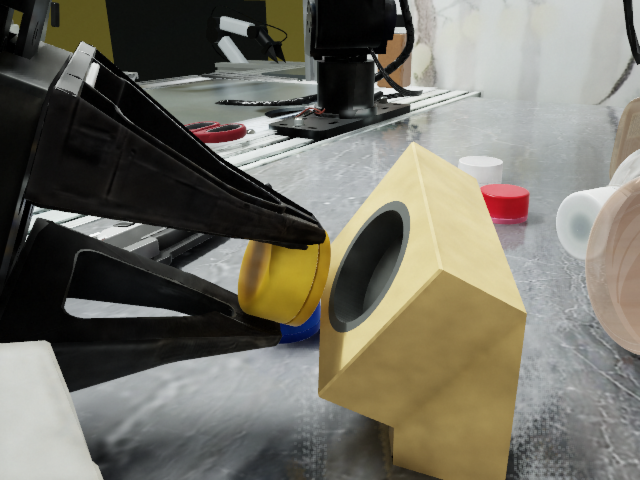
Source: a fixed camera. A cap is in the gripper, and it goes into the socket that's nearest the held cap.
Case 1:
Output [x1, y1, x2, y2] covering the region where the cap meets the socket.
[210, 190, 440, 420]
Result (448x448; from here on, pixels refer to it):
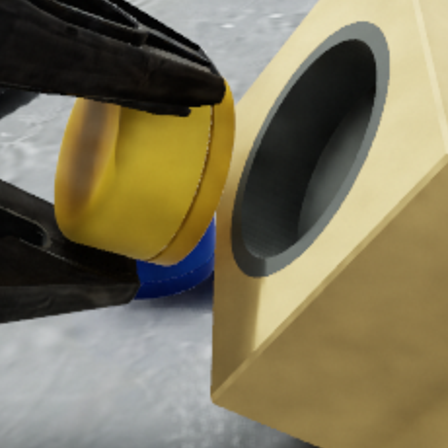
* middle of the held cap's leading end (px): [188, 168]
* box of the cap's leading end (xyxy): [145, 73, 236, 266]
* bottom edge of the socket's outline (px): [252, 254]
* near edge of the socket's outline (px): [352, 165]
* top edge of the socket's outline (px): [356, 39]
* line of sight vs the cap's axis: 68 degrees
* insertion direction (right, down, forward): [0.85, 0.43, 0.30]
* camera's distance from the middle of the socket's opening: 15.6 cm
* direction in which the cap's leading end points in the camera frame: [0.88, 0.27, 0.38]
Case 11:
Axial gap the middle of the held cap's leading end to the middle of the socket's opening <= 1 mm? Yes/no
no
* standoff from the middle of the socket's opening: 8 mm
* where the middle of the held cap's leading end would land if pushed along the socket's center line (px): [232, 189]
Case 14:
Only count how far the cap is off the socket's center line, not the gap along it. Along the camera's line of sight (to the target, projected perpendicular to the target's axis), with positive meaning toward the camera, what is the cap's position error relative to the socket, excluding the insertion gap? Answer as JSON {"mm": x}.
{"mm": -18}
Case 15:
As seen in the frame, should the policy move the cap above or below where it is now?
Above
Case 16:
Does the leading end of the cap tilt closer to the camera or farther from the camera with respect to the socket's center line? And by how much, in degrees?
farther, 5 degrees
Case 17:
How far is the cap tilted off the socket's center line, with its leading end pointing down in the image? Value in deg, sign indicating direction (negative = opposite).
-9
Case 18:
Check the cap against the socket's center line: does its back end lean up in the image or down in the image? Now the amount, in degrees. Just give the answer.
down, 9 degrees
